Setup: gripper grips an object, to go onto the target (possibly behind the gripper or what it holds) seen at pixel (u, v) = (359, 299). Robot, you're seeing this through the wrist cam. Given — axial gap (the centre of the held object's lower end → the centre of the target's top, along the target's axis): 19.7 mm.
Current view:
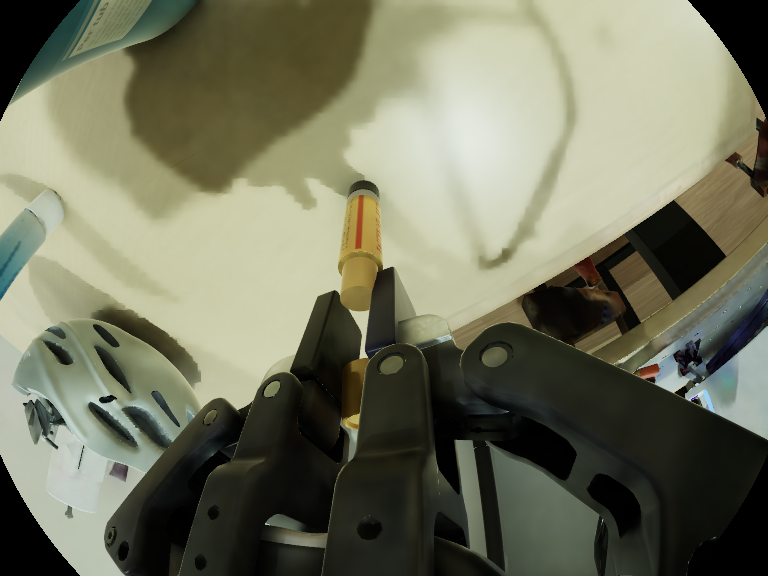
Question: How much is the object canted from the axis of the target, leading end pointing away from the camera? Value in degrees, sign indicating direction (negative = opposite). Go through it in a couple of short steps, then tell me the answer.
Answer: If it were straight, the object would be seen about 64° from end-on
It's seen about 59° from end-on
Its tail end leans 64 - 59 = 5° toward the camera, so its leading end points away from the camera
Answer: 5
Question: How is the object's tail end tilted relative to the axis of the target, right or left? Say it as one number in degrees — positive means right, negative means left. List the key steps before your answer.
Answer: Leading end at x=369, y=371
10 mm back along its center line: x=371, y=403
If it were straight, that would be at x=370, y=404
The difference has a component of 1.4 px right
At about 3.84 px/mm, that's 1.4 / 3.84 = 0.4 mm
Its tail end leans asin(0.4 / 10) = 2° that way, so its leading end points left
Answer: 2
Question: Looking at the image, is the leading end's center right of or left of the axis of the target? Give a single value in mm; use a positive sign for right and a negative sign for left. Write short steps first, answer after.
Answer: Leading end at x=369, y=371, target at x=359, y=299
Gap along the axis ≈ 19.7 mm
Pushed straight on, it lands at x=369, y=315
Its miss has a component of 10.0 px right
Scale that way ≈ 3.25 px/mm
Offset = 10.0 / 3.25 = 3.1 mm
Answer: 3.1
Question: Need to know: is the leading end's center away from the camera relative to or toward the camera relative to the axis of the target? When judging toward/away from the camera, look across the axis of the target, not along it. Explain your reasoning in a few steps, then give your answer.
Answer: Leading end at x=369, y=371, target at x=359, y=299
Gap along the axis ≈ 19.7 mm
Pushed straight on, it lands at x=369, y=315
Its miss has a component of 16.2 px away from the camera
Scale that way ≈ 2.05 px/mm
Offset = 16.2 / 2.05 = 7.9 mm
Answer: away
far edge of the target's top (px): x=359, y=311
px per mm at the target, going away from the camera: 2.2
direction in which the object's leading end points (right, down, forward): [-0.07, -0.68, 0.73]
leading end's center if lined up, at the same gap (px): x=358, y=357
